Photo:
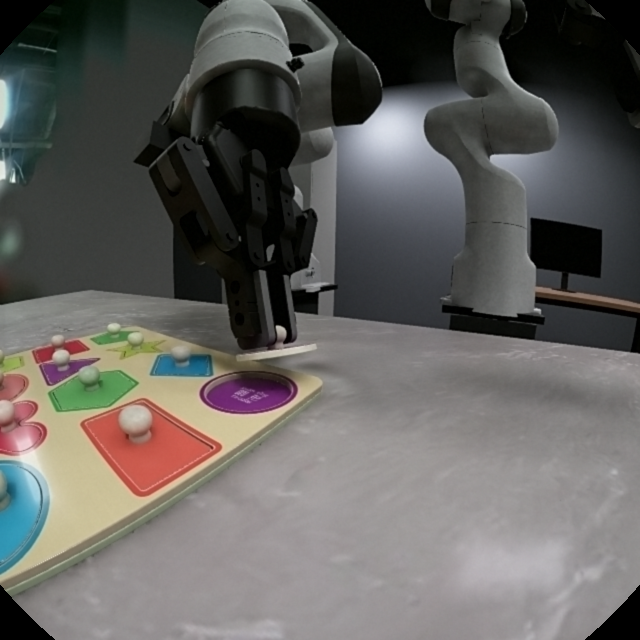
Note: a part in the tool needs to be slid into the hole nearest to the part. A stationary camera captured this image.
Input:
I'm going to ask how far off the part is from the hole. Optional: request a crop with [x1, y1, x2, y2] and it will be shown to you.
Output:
[170, 250, 400, 480]
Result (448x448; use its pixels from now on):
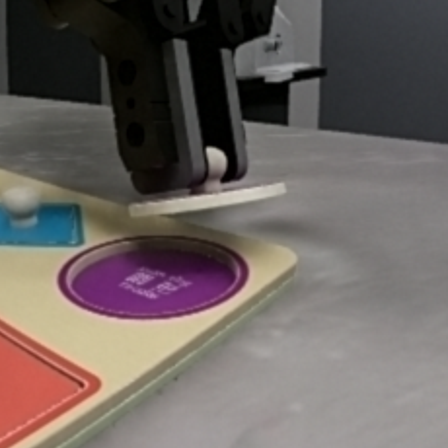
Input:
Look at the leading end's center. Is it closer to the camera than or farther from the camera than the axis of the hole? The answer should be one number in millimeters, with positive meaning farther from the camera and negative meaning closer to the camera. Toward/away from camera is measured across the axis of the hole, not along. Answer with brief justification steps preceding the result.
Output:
Leading end at (208, 205), hole at (152, 271)
Gap along the axis ≈ 13.0 mm
Pushed straight in, it lands at (209, 249)
Its miss has a component of 20.0 px farther from the camera
Scale that way ≈ 1.55 px/mm
Offset = 20.0 / 1.55 = 12.9 mm
Answer: 12.9
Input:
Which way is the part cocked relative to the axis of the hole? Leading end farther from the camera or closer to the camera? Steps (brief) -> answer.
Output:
Leading end at (208, 205)
10 mm back along its center line: (202, 168)
If it were straight, that would be at (207, 169)
The difference has a component of 2.9 px farther from the camera
At about 1.0 px/mm, that's 2.9 / 1.0 = 2.9 mm
Its top leans asin(2.9 / 10) = 17° that way, so its leading end points closer to the camera
Answer: Closer
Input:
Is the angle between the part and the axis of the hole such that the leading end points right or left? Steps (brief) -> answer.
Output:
Leading end at (208, 205)
10 mm back along its center line: (202, 168)
If it were straight, that would be at (207, 169)
The difference has a component of 4.4 px left
At about 3.73 px/mm, that's 4.4 / 3.73 = 1.2 mm
Its top leans asin(1.2 / 10) = 7° that way, so its leading end points right
Answer: Right
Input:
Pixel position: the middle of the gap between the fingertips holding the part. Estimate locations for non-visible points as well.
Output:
(188, 159)
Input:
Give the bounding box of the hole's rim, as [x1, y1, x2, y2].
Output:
[69, 239, 236, 313]
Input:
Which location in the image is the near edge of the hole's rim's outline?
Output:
(150, 313)
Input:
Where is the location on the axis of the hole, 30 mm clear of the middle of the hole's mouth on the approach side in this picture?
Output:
(146, 156)
